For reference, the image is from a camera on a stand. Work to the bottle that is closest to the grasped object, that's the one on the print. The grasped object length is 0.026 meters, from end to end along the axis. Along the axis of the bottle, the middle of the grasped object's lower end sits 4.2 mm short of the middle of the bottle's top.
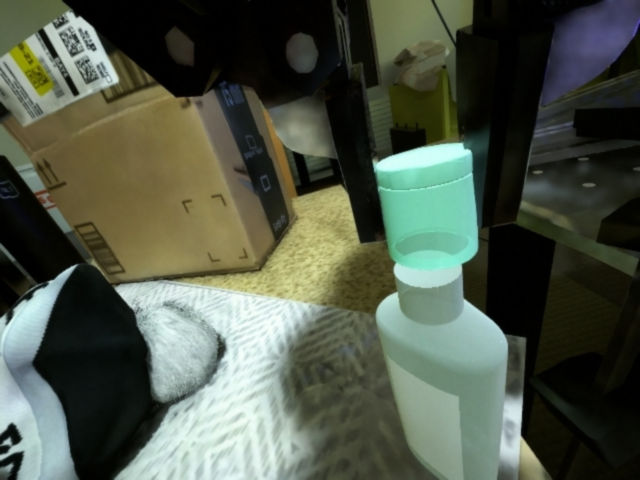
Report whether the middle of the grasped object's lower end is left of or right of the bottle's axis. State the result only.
right
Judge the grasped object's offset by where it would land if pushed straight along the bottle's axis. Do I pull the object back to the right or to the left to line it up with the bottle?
left
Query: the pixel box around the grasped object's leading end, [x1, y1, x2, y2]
[389, 230, 477, 270]
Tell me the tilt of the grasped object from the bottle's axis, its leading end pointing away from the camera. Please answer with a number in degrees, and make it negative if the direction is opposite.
-3
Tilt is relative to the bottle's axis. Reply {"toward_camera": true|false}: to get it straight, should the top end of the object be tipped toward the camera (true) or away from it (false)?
{"toward_camera": true}
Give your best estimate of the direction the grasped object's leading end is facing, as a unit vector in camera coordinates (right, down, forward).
[0.25, 0.89, 0.39]
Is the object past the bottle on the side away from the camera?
Yes
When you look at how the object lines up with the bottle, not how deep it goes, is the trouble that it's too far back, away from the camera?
Yes
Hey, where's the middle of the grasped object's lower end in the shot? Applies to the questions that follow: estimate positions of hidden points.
(430, 248)
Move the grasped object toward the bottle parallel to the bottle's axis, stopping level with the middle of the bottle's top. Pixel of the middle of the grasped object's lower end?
(432, 260)
